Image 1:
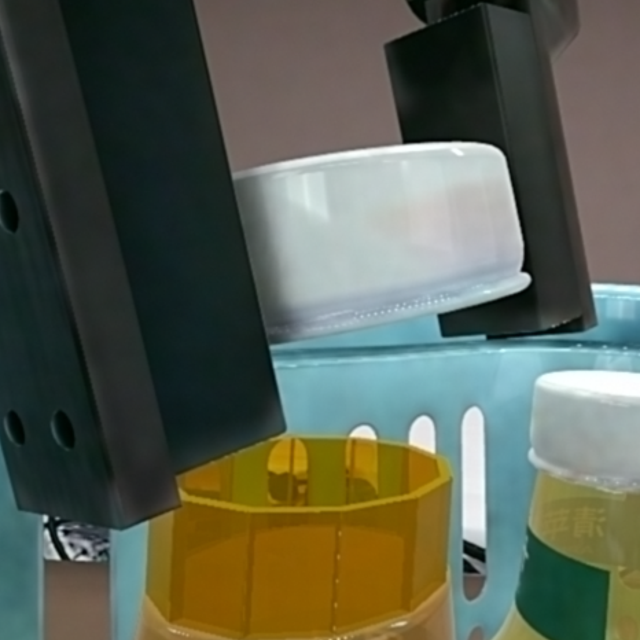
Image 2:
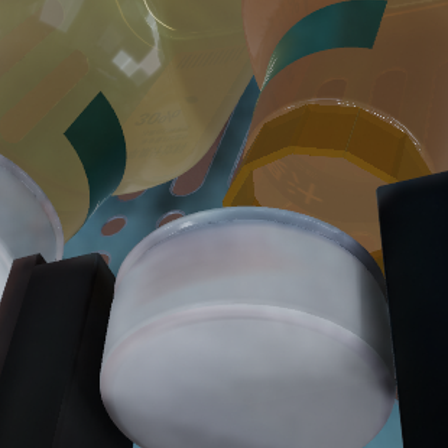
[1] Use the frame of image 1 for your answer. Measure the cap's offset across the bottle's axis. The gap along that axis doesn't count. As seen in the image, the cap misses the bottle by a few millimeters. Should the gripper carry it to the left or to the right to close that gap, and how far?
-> To the left, 6.1 mm
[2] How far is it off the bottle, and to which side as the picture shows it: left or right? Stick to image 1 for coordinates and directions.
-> 6.1 mm to the right
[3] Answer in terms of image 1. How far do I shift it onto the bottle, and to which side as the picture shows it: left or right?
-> 6.1 mm to the left
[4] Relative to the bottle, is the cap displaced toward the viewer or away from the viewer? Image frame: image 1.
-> Away from the viewer
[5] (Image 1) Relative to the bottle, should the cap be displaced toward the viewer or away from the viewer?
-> Toward the viewer
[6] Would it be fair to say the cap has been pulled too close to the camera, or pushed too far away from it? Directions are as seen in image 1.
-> pushed
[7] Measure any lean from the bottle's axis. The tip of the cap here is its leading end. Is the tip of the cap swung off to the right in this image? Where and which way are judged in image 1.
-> Yes.
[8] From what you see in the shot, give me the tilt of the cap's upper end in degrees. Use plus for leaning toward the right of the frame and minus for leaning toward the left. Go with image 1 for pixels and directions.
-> -15°
